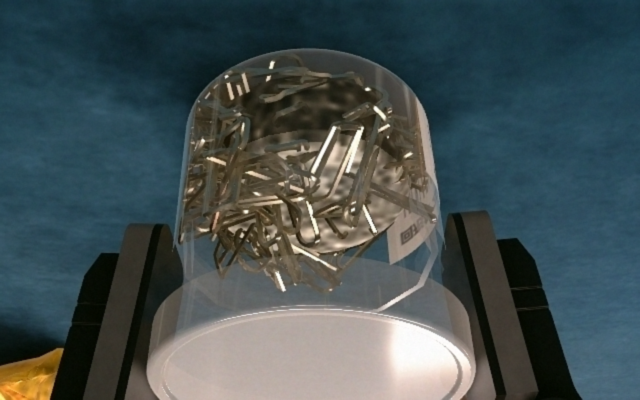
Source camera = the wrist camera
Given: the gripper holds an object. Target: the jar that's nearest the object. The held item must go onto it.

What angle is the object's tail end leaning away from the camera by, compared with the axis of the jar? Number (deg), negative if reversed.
-0.5
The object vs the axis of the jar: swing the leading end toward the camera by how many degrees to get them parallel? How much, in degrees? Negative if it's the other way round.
0.5
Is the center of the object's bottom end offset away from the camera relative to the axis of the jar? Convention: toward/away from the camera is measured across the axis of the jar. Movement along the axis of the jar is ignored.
no
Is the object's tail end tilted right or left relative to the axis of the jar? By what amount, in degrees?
left, 0.8°
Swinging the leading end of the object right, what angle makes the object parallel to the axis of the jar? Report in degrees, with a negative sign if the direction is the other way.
-0.8
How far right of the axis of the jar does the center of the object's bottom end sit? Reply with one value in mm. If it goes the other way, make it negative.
0.0
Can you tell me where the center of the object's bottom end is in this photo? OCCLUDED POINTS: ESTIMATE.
(311, 339)
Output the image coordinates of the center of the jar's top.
(309, 264)
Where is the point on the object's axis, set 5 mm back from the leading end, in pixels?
(311, 364)
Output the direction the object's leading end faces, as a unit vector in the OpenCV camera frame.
[-0.01, -0.80, 0.60]
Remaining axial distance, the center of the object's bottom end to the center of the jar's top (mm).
17.3 mm
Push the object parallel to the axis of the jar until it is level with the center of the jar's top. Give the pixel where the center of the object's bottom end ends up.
(309, 258)
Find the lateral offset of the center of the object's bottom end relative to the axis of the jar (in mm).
2.3 mm
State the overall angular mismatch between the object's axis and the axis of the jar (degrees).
0.9°
